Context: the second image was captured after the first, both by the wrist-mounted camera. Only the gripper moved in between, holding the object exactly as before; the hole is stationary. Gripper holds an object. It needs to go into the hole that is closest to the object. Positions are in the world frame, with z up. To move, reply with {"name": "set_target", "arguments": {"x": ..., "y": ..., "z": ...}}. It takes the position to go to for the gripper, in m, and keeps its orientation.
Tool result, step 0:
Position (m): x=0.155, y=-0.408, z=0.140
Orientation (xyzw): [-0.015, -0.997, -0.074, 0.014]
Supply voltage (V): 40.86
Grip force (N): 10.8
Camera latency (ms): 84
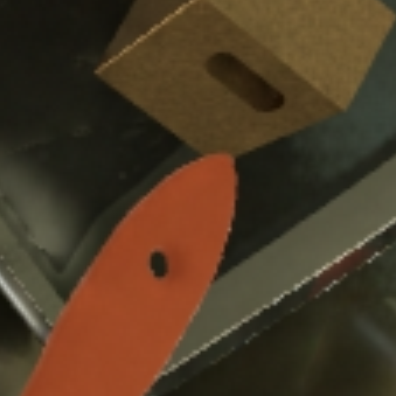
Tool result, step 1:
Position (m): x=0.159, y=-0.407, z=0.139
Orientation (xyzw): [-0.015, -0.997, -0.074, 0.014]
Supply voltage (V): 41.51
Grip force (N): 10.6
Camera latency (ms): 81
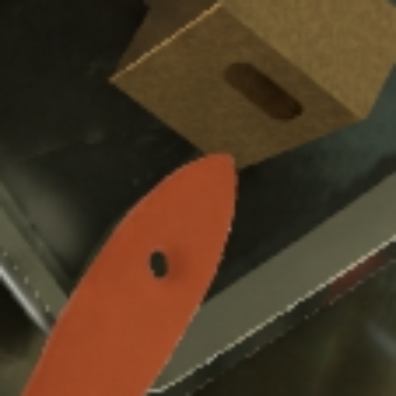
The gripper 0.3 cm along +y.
{"name": "set_target", "arguments": {"x": 0.159, "y": -0.404, "z": 0.139}}
